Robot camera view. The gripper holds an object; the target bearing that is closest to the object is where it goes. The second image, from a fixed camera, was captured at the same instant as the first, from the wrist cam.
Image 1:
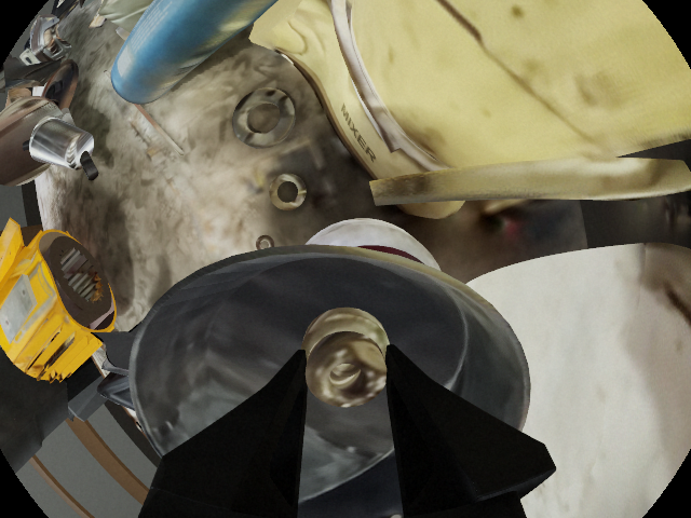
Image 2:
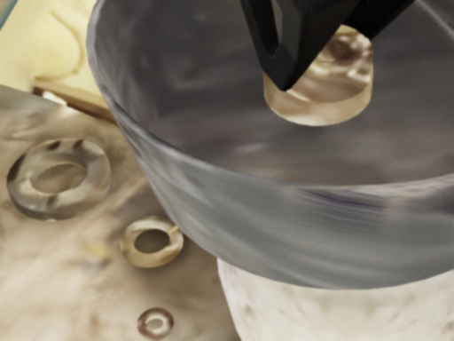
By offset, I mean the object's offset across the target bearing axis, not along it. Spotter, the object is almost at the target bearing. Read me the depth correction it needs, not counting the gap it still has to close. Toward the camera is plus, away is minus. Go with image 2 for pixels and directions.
-3.0 mm

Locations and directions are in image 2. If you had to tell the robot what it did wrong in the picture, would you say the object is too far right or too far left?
I'd say it's too far right.

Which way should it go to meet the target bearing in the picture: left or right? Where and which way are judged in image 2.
Left
